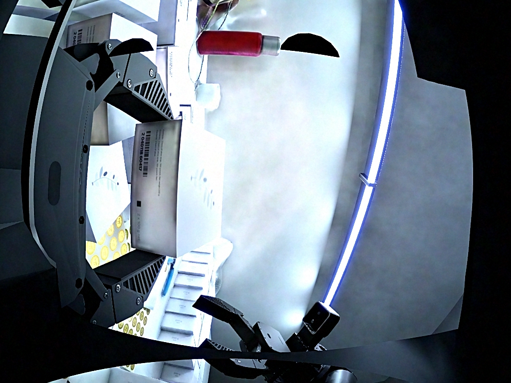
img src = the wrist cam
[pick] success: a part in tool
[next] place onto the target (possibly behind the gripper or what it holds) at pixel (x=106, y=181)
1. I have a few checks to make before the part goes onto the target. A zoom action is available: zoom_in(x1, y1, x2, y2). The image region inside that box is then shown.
zoom_in(0, 80, 260, 340)
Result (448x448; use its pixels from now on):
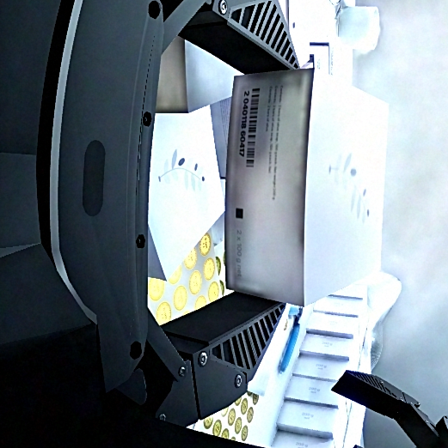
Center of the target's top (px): [183, 174]
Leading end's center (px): [278, 183]
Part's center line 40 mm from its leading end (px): [340, 187]
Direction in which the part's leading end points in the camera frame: [-0.97, -0.06, 0.24]
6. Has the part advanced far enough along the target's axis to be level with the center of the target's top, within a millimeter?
No
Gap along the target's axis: 70.3 mm
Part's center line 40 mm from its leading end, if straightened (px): [347, 189]
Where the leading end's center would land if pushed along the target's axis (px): [176, 174]
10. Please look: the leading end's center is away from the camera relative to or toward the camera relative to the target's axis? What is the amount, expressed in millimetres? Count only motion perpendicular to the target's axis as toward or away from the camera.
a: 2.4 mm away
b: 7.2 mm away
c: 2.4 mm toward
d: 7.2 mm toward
d
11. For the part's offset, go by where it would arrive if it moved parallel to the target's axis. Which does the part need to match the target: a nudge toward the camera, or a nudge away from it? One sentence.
It needs a nudge away from the camera.
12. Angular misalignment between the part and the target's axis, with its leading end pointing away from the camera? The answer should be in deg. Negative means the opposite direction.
15
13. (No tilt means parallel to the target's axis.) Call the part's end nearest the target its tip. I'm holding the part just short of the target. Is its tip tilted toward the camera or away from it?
Away from the camera.
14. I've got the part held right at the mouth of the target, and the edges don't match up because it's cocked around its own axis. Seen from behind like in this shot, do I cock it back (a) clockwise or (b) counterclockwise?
b
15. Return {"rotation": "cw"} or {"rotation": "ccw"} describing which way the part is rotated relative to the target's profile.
{"rotation": "cw"}
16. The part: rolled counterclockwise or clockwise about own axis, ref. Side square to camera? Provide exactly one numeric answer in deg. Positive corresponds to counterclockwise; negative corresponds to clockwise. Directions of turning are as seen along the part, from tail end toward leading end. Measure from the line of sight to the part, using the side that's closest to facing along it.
2
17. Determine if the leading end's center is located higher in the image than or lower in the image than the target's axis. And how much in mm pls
Lower, 0.6 mm
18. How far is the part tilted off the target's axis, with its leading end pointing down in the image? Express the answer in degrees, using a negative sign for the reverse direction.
1
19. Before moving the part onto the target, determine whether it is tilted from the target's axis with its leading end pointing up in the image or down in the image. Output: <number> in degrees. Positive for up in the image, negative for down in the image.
-1
